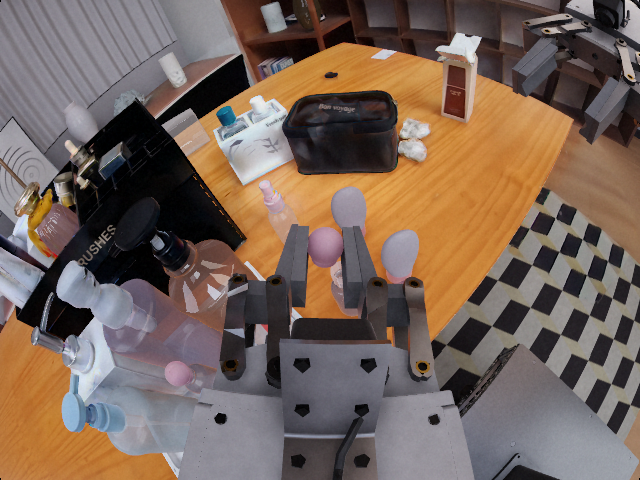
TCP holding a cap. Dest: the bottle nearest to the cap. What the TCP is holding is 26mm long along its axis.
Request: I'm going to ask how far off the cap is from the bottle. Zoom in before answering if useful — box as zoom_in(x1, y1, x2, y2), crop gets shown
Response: zoom_in(260, 210, 380, 330)
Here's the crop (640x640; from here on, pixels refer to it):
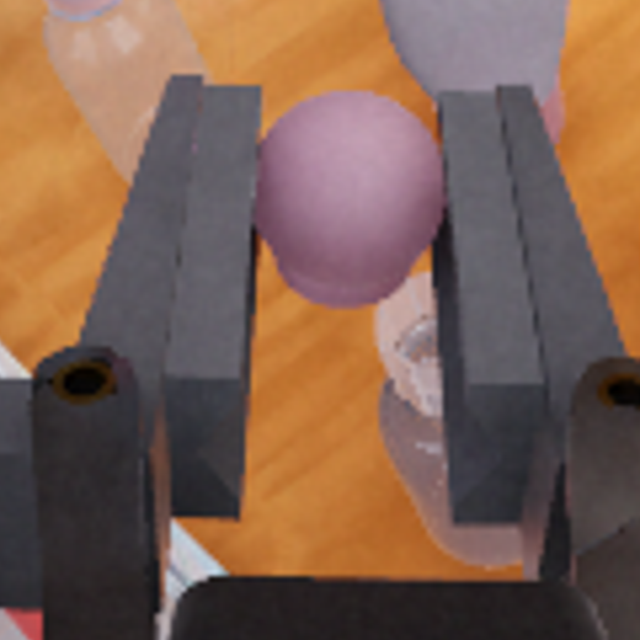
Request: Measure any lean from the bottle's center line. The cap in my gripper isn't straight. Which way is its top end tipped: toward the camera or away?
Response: Away from the camera.
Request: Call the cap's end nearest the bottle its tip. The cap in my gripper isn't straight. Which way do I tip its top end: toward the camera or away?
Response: Toward the camera.
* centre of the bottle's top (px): [427, 318]
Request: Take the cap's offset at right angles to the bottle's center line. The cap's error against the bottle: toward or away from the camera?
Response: Toward
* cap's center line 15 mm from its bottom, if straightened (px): [319, 194]
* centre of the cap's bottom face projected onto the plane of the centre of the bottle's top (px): [400, 381]
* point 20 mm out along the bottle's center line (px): [406, 259]
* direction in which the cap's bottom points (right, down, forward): [-0.03, 0.66, 0.75]
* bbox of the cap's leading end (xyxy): [273, 197, 415, 309]
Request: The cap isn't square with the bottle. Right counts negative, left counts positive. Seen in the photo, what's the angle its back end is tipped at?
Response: -16°
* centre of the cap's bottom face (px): [344, 251]
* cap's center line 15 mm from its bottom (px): [348, 179]
